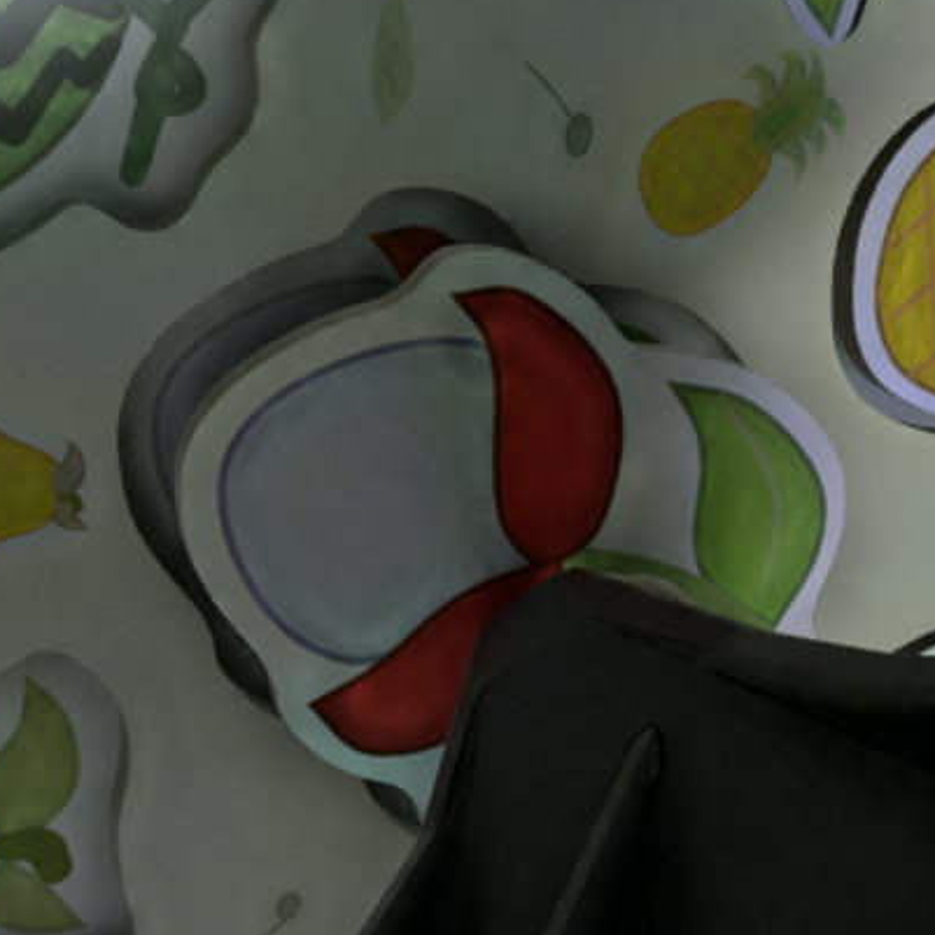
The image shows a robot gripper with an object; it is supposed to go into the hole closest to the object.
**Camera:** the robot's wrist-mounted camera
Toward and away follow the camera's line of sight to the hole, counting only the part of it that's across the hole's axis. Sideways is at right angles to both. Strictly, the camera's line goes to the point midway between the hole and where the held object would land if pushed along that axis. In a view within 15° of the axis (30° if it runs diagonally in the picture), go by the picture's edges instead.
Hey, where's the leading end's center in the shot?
(558, 570)

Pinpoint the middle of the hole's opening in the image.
(494, 515)

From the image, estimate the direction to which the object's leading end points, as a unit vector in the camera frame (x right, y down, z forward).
[-0.35, -0.23, 0.91]

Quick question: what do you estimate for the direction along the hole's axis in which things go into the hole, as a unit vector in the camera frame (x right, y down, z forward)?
[-0.47, -0.24, 0.85]

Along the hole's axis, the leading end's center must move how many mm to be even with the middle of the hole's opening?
6 mm

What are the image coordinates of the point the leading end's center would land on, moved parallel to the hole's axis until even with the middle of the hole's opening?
(529, 548)

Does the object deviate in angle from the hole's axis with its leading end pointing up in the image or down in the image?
Up

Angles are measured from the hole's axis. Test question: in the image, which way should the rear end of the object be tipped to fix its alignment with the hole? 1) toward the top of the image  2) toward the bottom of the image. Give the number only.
1

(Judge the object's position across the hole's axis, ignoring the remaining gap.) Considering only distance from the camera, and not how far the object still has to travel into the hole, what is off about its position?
It is too far from the camera

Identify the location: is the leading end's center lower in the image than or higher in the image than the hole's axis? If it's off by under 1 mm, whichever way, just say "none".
none

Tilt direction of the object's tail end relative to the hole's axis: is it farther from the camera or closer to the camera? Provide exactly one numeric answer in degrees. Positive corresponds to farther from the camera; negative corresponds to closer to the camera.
-6

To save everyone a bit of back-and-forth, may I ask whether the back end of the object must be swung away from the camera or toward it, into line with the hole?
Away
